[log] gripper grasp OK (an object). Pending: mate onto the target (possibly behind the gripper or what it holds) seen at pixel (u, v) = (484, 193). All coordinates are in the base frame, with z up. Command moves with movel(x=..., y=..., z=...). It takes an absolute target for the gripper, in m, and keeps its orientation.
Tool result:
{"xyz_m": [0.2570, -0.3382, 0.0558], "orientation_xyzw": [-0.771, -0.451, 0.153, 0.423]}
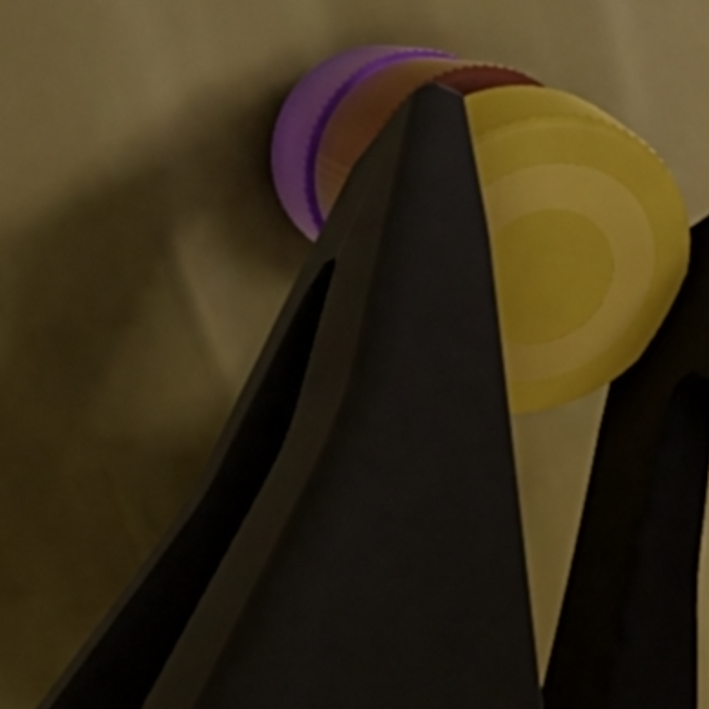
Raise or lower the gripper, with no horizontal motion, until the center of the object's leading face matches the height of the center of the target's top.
movel(x=0.2570, y=-0.3382, z=0.0420)

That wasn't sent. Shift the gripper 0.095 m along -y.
movel(x=0.2570, y=-0.4332, z=0.0558)

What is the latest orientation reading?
[-0.771, -0.451, 0.153, 0.423]
